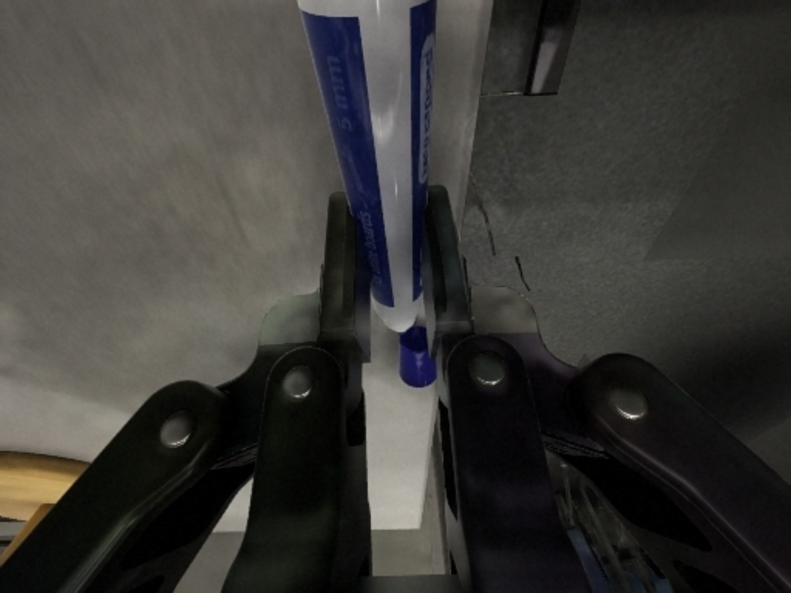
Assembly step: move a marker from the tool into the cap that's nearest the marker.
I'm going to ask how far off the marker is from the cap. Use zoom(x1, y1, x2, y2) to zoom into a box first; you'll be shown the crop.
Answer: zoom(310, 240, 470, 400)
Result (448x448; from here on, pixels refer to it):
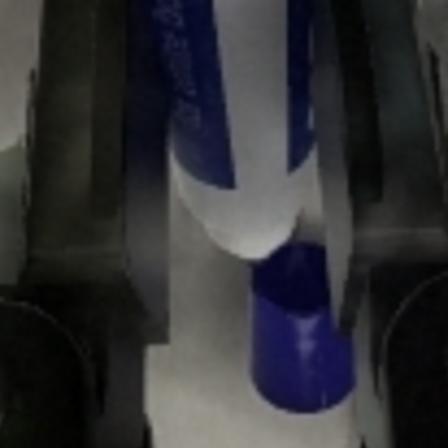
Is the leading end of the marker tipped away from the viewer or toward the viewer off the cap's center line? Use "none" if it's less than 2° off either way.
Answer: Away
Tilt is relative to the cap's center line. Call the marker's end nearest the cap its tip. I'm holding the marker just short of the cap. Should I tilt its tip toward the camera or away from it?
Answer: Toward the camera.
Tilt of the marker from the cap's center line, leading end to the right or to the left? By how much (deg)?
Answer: 0°
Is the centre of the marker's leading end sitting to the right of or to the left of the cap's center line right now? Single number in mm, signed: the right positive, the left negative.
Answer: -6.6
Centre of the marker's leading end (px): (256, 259)
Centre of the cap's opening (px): (300, 276)
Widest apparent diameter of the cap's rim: 88 px
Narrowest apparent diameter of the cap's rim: 65 px
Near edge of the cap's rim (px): (303, 310)
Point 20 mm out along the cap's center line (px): (298, 178)
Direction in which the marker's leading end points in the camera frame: [0.06, 0.54, 0.84]
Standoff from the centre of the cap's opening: 4.6 mm
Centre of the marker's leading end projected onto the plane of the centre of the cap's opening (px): (257, 279)
